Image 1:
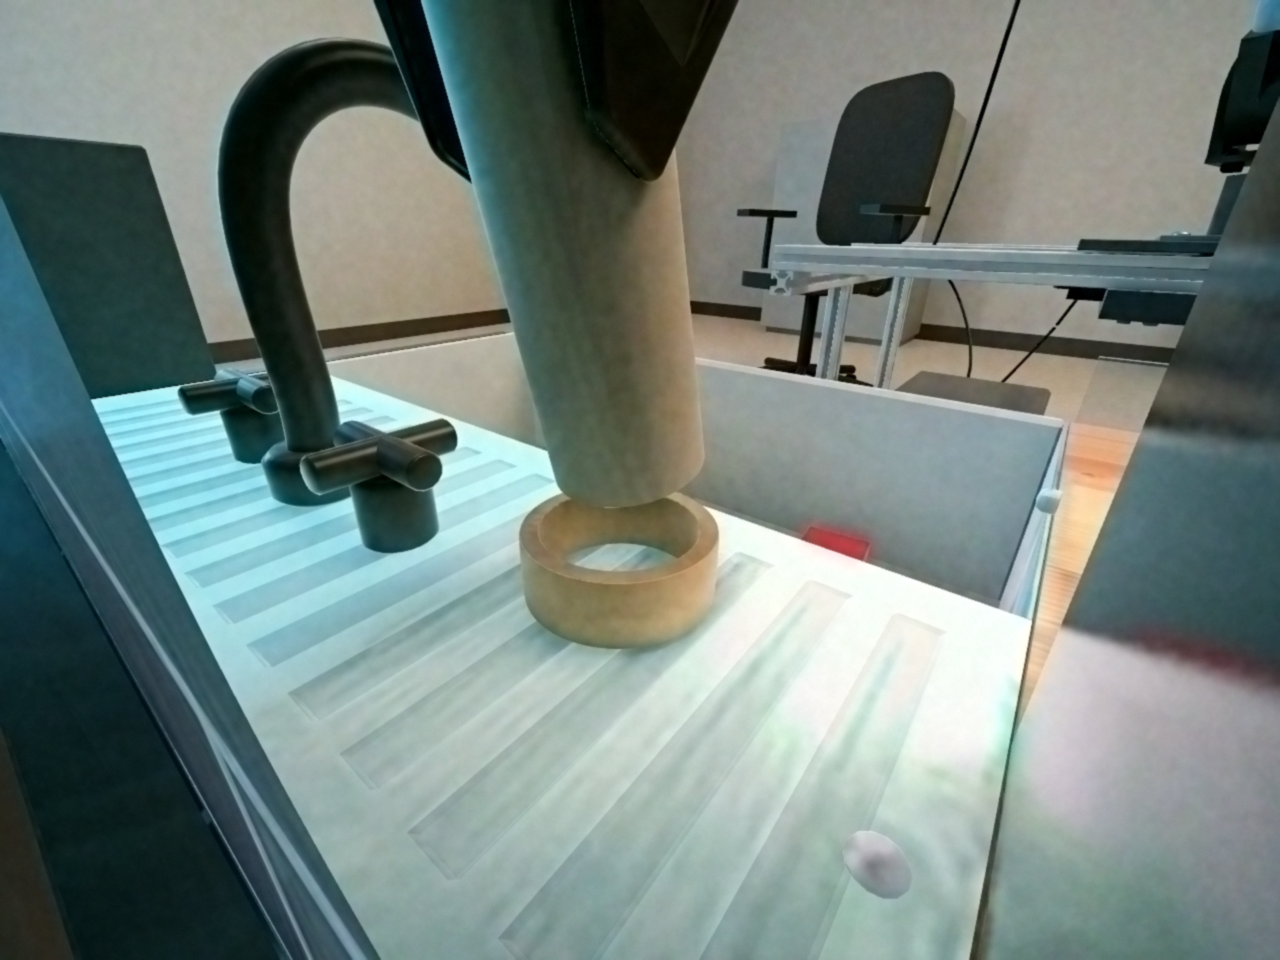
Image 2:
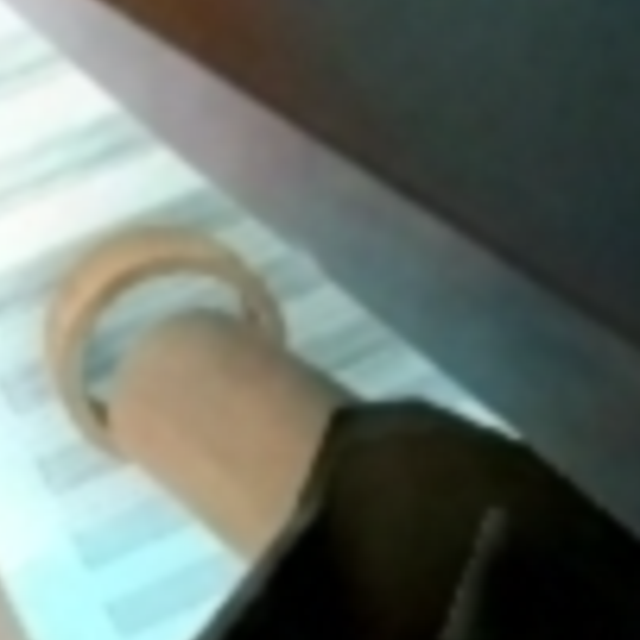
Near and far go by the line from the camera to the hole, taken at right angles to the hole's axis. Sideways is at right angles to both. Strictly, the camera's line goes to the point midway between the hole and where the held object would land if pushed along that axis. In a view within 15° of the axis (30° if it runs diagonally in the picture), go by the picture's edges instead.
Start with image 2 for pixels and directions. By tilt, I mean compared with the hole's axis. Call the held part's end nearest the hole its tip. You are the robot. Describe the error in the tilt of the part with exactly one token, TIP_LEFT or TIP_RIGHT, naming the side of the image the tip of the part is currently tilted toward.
TIP_LEFT

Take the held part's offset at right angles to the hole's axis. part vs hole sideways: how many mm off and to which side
1 mm, left

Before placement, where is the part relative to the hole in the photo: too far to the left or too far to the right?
It's too far to the left.

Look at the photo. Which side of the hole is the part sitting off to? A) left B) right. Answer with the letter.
A

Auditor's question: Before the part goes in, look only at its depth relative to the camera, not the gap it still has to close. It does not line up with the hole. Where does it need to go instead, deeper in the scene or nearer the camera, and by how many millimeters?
Deeper in the scene, 2 mm

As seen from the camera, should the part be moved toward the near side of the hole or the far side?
far
